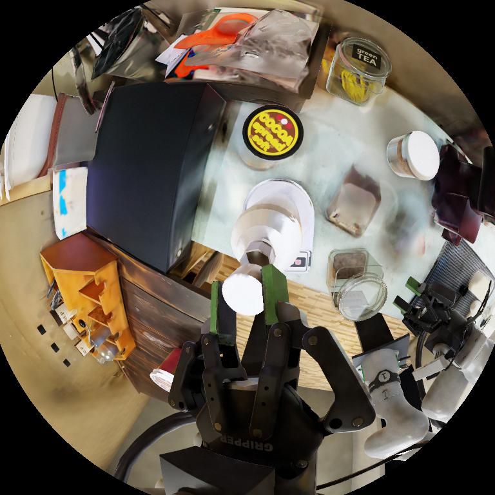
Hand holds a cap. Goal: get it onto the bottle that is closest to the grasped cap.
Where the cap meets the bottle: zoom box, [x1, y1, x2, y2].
[200, 220, 300, 320]
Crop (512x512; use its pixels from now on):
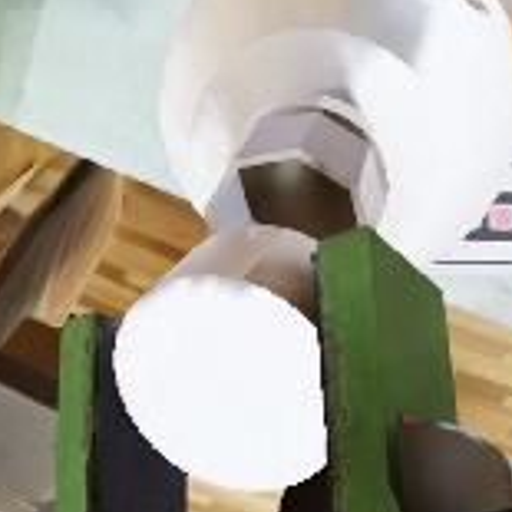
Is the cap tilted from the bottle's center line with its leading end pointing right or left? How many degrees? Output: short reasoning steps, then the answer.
Leading end at (272, 328)
20 mm back along its center line: (221, 395)
If it were straight, that would be at (241, 409)
The difference has a component of 24.5 px left
At about 7.67 px/mm, that's 24.5 / 7.67 = 3.2 mm
Its tail end leans asin(3.2 / 20) = 9° that way, so its leading end points right
=> 9° right
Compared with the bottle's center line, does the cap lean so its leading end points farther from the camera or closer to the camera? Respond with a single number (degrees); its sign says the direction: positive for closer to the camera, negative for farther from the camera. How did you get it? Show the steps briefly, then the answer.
If it were straight, the cap would be seen about 35° from end-on
It's seen about 33° from end-on
Its tail end leans 35 - 33 = 2° closer to the camera, so its leading end points farther from the camera
=> -2
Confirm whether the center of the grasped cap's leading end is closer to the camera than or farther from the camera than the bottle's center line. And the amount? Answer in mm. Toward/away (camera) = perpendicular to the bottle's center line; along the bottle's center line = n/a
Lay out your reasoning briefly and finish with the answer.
Leading end at (272, 328), bottle at (287, 228)
Gap along the axis ≈ 15.2 mm
Pushed straight on, it lands at (290, 278)
Its miss has a component of 45.0 px farther from the camera
Scale that way ≈ 5.4 px/mm
Offset = 45.0 / 5.4 = 8.3 mm
=> 8.3 mm farther
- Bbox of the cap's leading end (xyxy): [171, 224, 379, 422]
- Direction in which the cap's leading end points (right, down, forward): [0.36, -0.27, 0.89]
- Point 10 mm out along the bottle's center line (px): (274, 258)
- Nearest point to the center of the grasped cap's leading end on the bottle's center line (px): (267, 275)
